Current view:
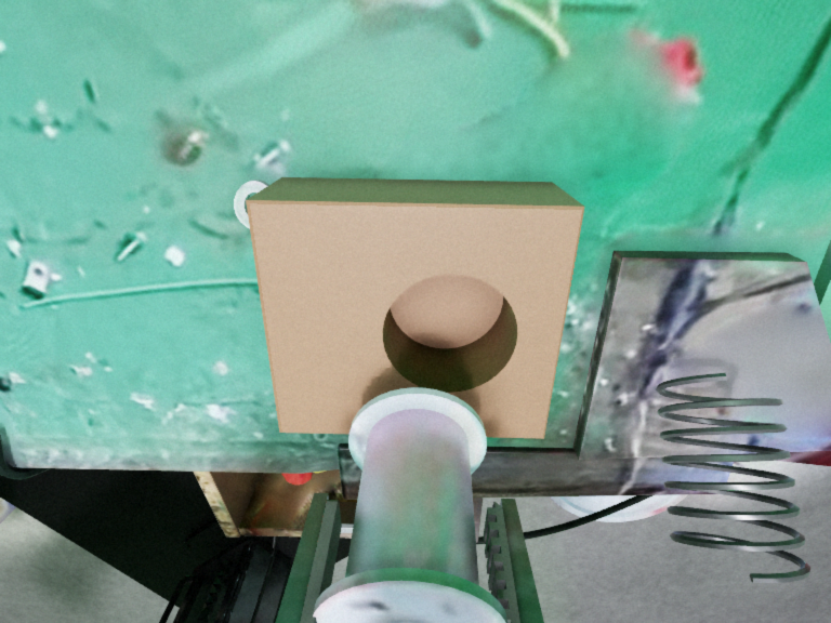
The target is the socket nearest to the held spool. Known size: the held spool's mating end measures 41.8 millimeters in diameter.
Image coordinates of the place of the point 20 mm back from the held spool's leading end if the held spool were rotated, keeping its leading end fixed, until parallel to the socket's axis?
(416, 491)
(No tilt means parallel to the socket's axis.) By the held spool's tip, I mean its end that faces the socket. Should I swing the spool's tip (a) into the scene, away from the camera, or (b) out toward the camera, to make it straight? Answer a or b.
a
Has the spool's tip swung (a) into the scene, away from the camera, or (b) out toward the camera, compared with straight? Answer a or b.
b
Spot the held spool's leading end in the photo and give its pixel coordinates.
(417, 440)
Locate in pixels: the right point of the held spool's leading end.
(486, 439)
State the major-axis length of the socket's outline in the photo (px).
135 px
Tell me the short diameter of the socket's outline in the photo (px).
117 px
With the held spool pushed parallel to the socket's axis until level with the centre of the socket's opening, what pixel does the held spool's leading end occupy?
(418, 401)
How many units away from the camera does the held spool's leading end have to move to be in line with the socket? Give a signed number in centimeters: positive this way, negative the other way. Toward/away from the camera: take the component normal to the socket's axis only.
-2.51
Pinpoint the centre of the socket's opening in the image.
(449, 336)
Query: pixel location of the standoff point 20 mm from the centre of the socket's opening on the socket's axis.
(453, 371)
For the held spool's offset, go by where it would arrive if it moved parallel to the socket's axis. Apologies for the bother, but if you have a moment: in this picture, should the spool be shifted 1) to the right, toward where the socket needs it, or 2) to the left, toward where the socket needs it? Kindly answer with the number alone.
1
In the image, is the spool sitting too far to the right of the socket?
No
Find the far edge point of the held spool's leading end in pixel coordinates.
(420, 485)
